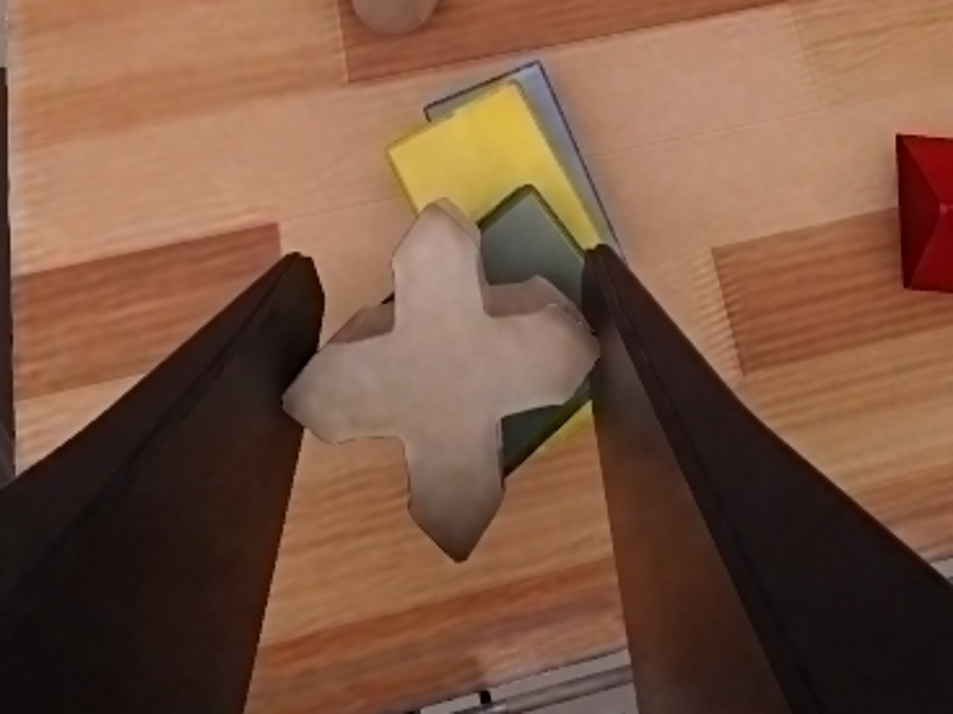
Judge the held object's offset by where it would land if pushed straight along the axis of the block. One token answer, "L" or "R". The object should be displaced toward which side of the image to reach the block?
R
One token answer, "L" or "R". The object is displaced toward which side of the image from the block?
L
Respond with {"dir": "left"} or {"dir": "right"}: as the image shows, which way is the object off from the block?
{"dir": "left"}
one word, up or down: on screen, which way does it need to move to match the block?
down
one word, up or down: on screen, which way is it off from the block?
up
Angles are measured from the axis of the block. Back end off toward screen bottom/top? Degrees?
Toward screen bottom, 2°
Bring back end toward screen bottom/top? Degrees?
Toward screen top, 2°
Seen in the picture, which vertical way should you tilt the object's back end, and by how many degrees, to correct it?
Up, 2°
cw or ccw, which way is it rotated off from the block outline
ccw
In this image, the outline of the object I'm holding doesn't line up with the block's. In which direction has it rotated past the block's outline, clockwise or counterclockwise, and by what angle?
Counterclockwise, 15°.
